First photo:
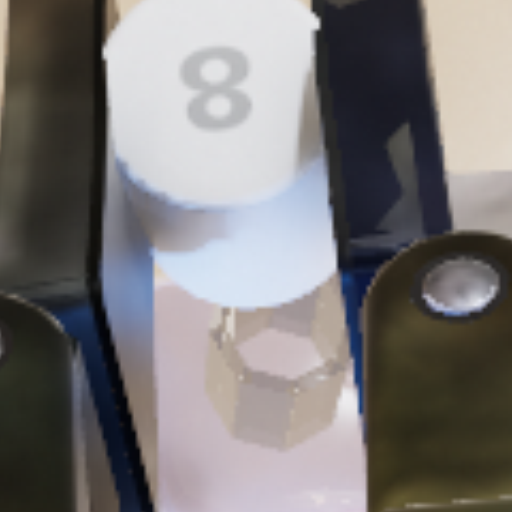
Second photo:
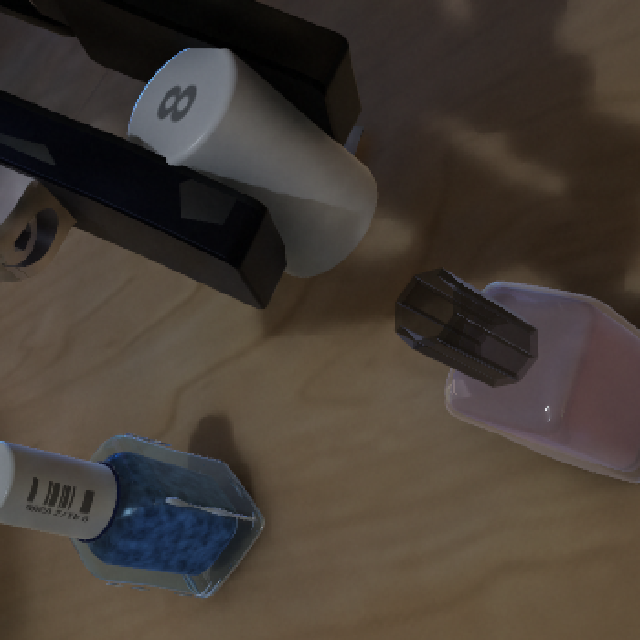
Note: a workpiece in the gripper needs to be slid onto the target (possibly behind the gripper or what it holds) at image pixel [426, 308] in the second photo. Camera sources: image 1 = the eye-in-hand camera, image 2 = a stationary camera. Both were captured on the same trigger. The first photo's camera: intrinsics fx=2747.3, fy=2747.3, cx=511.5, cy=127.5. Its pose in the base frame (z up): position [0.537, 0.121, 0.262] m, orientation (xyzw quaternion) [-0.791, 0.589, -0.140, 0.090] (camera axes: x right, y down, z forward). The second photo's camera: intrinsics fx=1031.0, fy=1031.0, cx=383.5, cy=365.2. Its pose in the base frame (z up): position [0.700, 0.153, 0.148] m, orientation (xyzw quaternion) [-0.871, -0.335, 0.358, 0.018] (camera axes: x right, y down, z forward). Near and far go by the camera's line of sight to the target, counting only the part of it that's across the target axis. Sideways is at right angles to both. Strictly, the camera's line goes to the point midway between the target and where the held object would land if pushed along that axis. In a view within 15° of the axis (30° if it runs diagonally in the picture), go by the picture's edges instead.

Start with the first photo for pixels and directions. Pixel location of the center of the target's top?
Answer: (286, 321)
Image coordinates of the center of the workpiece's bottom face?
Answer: (251, 197)
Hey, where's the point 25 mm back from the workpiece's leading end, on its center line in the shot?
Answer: (220, 100)
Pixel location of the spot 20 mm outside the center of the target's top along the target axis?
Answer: (295, 261)
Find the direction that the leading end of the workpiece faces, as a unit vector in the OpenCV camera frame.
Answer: [0.00, 0.29, 0.96]
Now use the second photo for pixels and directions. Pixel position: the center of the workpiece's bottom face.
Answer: (323, 218)
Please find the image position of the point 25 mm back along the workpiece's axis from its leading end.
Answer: (192, 114)
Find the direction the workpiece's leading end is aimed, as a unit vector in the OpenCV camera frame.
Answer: [0.57, 0.38, 0.73]
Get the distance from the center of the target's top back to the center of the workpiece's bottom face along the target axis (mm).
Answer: 29.6 mm
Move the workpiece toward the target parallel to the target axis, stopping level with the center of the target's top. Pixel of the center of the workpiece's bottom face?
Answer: (448, 290)
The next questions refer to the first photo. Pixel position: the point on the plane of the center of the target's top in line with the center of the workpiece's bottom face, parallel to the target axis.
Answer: (242, 293)
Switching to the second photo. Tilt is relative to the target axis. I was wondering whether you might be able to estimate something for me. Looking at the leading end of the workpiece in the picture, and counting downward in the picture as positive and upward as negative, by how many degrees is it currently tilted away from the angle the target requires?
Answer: +6.4°
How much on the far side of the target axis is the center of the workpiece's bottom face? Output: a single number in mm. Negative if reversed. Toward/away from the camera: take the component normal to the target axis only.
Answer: -2.1
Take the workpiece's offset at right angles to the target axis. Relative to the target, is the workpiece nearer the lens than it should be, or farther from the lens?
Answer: Nearer
